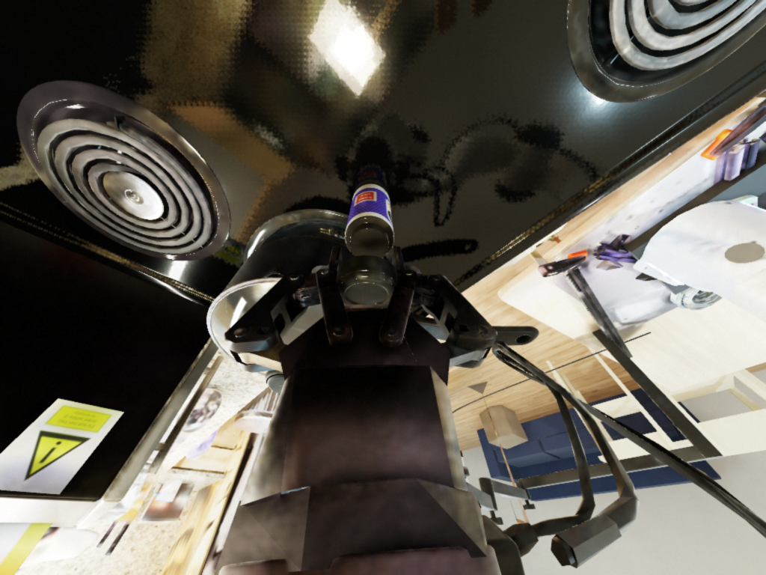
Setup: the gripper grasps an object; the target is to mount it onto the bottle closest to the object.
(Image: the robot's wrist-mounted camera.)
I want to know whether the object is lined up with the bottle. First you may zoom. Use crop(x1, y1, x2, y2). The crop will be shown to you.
crop(320, 210, 430, 320)
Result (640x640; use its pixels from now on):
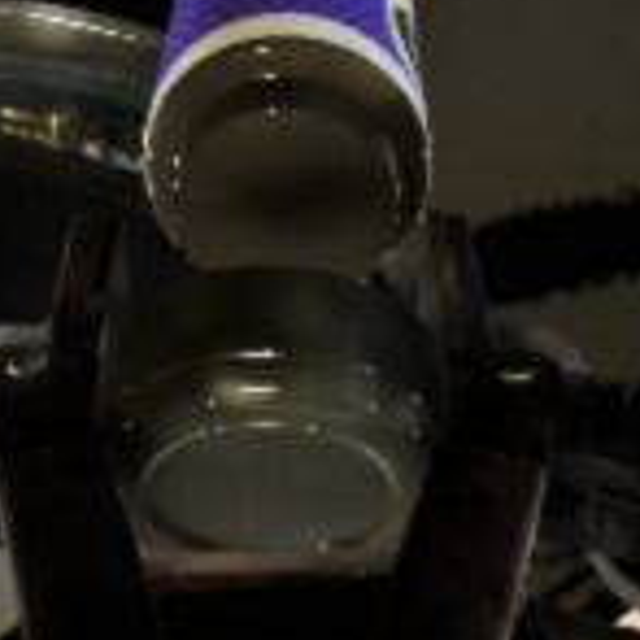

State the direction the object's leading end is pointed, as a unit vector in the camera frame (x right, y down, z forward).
[-0.01, -0.83, 0.56]

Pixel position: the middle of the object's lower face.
(274, 378)

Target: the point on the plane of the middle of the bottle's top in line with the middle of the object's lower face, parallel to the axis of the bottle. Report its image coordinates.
(281, 225)

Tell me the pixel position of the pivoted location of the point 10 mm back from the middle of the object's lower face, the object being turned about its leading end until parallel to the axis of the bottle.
(272, 428)

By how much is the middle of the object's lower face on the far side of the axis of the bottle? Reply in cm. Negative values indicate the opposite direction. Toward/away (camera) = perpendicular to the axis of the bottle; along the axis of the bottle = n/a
0.21

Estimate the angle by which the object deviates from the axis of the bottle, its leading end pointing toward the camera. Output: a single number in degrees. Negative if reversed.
15

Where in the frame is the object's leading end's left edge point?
(100, 371)

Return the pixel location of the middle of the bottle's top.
(285, 213)

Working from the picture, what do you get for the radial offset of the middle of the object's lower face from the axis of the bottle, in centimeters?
0.21

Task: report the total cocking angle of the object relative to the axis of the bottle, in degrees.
15
